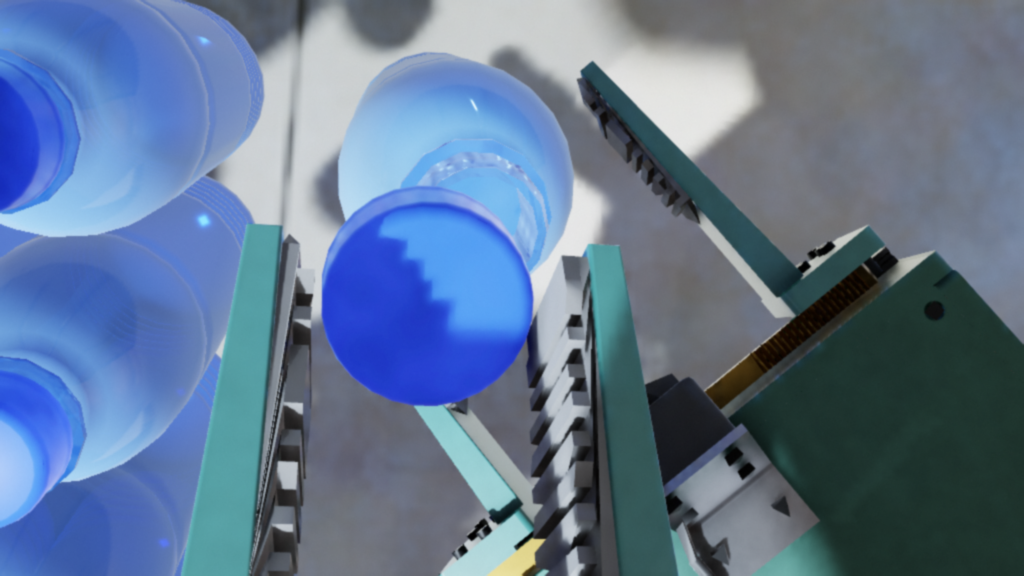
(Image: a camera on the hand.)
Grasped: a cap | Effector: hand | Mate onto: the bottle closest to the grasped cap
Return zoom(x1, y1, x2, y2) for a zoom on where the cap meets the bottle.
zoom(180, 0, 680, 500)
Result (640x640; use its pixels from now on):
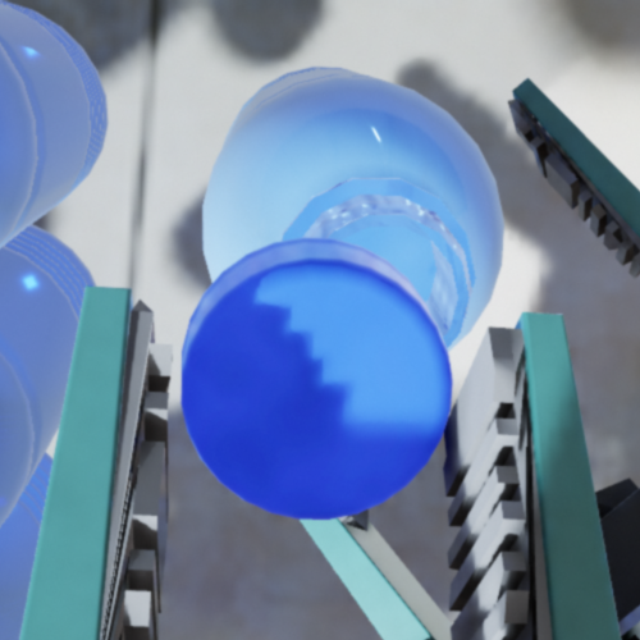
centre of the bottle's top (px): [385, 297]
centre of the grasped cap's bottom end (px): [312, 365]
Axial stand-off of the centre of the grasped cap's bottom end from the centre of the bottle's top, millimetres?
Hard to tell when looking along the axis: about 25 to 44 mm. A look from the side would settle it.
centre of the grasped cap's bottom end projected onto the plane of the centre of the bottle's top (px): [303, 300]
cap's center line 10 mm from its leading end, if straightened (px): [316, 389]
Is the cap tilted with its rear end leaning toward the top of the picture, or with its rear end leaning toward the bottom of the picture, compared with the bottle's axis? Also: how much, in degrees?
up, 1°
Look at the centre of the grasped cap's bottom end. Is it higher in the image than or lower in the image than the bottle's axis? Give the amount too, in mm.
lower, 0.1 mm
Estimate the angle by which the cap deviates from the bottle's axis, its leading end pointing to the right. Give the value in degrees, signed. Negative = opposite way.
-1
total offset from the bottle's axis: 11.8 mm
